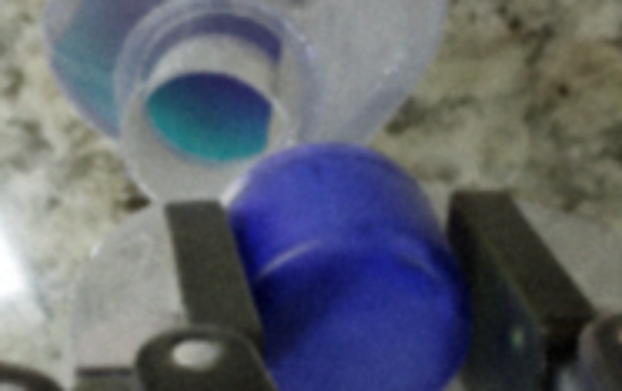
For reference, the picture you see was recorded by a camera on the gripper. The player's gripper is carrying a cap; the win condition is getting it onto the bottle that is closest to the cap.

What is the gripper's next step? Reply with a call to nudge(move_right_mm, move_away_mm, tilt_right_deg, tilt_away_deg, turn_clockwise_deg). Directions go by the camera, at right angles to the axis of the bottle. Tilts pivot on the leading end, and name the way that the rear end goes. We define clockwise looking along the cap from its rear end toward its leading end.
nudge(-17.1, -5.7, -12, 0, 0)
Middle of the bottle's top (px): (206, 143)
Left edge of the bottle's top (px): (118, 129)
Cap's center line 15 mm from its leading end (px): (339, 306)
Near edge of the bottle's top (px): (218, 59)
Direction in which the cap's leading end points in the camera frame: [-0.02, -0.47, 0.88]
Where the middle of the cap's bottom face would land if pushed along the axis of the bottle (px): (321, 197)
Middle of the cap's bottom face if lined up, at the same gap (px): (195, 187)
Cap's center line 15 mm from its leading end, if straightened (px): (314, 303)
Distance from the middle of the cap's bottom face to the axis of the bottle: 1.81 cm
